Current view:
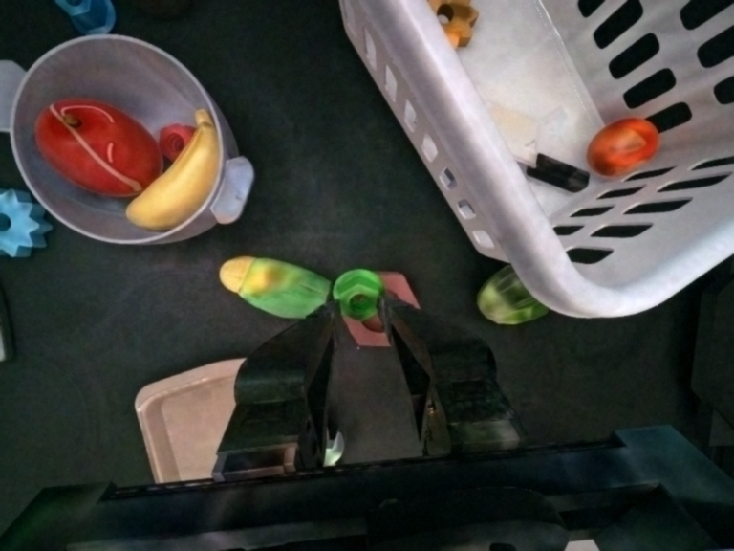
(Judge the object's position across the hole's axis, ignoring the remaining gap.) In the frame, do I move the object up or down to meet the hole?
down

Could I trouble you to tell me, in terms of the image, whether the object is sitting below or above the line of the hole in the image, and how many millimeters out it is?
Above, 17.4 mm

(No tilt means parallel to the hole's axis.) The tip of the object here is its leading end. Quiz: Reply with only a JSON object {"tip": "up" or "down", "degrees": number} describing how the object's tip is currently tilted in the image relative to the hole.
{"tip": "up", "degrees": 21.2}

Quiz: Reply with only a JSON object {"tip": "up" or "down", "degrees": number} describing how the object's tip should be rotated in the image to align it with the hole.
{"tip": "down", "degrees": 21.2}

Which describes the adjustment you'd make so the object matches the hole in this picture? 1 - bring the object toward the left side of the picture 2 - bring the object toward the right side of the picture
2

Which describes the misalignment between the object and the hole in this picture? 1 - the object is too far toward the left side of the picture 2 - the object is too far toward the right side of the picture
1
